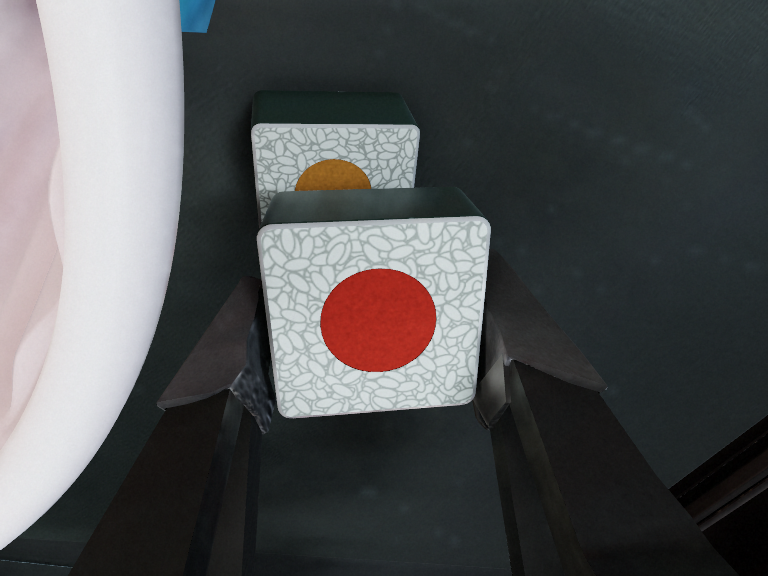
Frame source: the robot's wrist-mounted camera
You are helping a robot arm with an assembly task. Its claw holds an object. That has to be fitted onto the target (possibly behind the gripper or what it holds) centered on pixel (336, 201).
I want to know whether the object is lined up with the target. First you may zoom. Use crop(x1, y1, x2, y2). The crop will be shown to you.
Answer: crop(90, 10, 540, 460)
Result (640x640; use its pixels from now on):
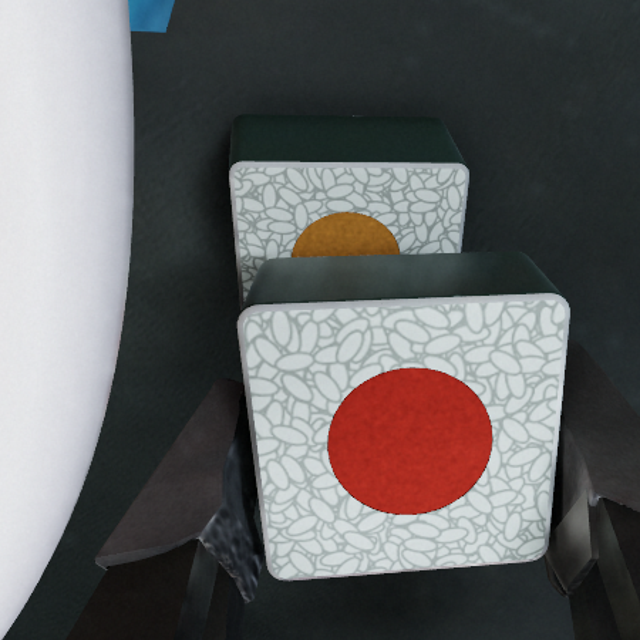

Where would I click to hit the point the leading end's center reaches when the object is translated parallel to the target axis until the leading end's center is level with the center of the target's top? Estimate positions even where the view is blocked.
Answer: (379, 293)

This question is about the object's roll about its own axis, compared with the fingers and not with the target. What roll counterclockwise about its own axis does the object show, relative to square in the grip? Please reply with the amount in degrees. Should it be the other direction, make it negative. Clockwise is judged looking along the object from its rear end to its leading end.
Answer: -1

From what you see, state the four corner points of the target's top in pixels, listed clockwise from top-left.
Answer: (225, 162), (473, 163), (450, 360), (243, 368)

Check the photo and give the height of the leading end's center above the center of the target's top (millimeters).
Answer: 23.9 mm

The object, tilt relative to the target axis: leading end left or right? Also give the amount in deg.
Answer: Right, 3°

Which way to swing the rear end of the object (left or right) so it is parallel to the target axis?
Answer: Right

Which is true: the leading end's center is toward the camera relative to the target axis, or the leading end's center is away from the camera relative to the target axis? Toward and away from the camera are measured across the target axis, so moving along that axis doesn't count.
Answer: Away

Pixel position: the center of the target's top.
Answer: (351, 272)

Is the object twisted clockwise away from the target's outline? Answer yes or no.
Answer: No

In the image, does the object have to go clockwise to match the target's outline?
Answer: Yes.

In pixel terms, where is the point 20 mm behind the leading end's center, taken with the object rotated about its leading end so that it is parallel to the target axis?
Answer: (422, 476)

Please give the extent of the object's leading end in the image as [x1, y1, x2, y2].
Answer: [256, 249, 532, 495]

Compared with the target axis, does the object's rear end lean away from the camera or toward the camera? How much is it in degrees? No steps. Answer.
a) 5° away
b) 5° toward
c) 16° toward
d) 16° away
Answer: c

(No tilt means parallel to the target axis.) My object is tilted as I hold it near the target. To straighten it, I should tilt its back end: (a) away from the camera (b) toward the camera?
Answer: a

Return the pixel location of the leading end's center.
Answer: (399, 379)

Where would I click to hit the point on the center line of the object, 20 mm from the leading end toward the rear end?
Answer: (407, 442)

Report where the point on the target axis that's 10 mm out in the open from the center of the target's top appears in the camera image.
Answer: (357, 305)
